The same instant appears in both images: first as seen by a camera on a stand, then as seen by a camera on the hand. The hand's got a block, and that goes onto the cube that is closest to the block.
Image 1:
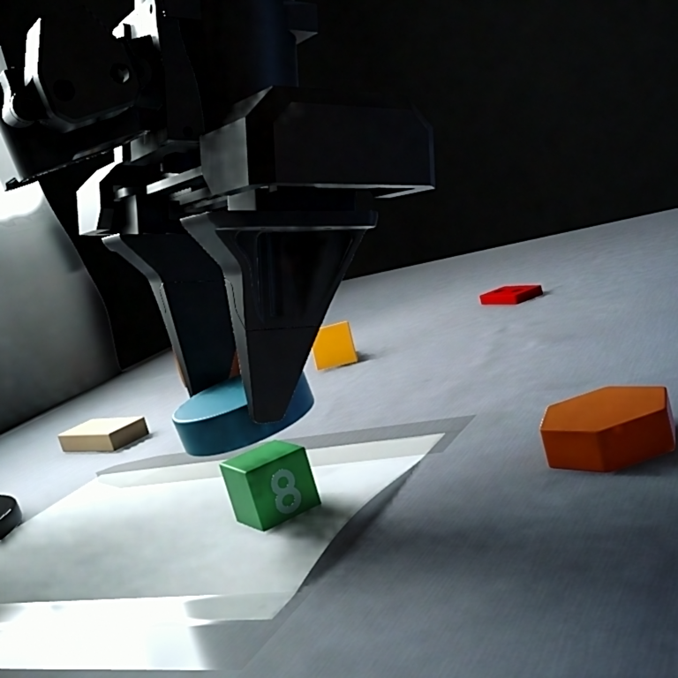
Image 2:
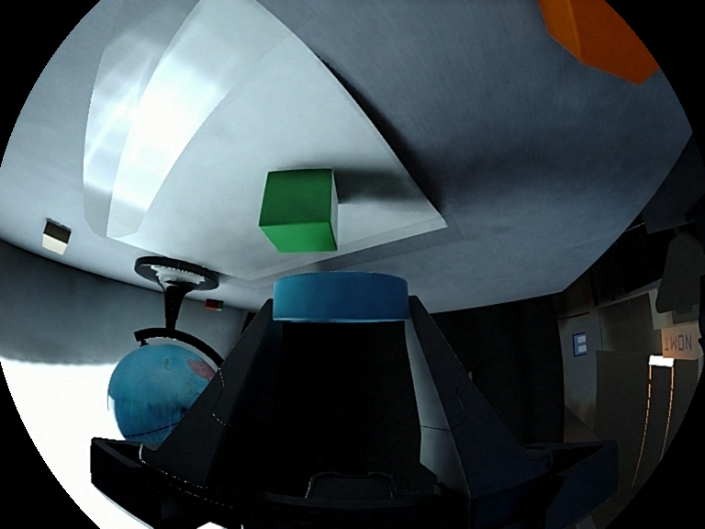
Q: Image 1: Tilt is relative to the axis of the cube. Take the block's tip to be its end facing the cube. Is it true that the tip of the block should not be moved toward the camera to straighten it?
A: No
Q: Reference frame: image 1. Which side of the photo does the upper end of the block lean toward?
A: The left.
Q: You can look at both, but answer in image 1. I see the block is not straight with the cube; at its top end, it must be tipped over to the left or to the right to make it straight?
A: It must be tipped to the right.
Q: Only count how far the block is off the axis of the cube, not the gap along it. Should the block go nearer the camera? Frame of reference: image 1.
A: No
